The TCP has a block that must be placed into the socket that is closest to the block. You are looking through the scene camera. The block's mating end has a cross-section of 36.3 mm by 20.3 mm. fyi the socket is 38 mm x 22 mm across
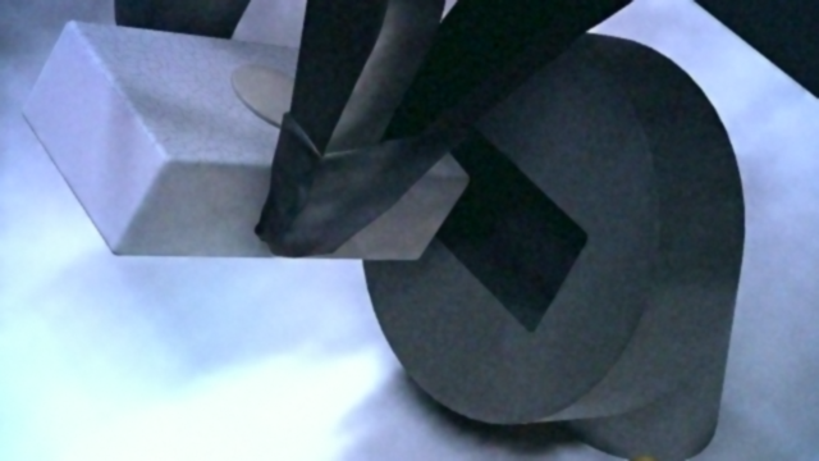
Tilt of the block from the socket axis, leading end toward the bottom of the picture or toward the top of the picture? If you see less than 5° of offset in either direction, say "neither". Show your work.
Leading end at (394, 157)
50 mm back along its center line: (184, 142)
If it were straight, that would be at (183, 143)
The difference has a component of 1.3 px toward the top of the picture
At about 5.97 px/mm, that's 1.3 / 5.97 = 0.2 mm
Its tail end leans asin(0.2 / 50) = 0° that way
Final answer: neither
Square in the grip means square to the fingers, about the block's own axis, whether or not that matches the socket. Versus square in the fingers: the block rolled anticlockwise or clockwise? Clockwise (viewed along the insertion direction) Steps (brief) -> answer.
Across its leading end, its midline runs from (368, 198) to (421, 115)
Square in the fingers, that would run from (371, 201) to (418, 111)
So it's rolled about 6° clockwise
Final answer: clockwise
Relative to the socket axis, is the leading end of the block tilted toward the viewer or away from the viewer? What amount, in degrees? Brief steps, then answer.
If it were straight, the block would be seen about 45° from end-on
It's seen about 45° from end-on
Its tail end leans 45 - 45 = 0°
Final answer: 0°
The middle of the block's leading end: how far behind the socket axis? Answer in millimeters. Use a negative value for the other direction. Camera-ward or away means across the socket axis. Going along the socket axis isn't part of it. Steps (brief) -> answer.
Leading end at (394, 157), socket at (496, 223)
Gap along the axis ≈ 7.1 mm
Pushed straight in, it lands at (421, 158)
Its miss has a component of 78.1 px away from the viewer
Scale that way ≈ 3.92 px/mm
Offset = 78.1 / 3.92 = 19.9 mm
Final answer: 19.9
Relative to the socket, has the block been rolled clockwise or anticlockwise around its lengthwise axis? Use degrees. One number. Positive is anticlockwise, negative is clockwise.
-6
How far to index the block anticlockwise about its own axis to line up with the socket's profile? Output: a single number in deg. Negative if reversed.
6
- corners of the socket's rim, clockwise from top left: (462, 115), (589, 236), (532, 335), (411, 211)
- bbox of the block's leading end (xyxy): [321, 54, 474, 262]
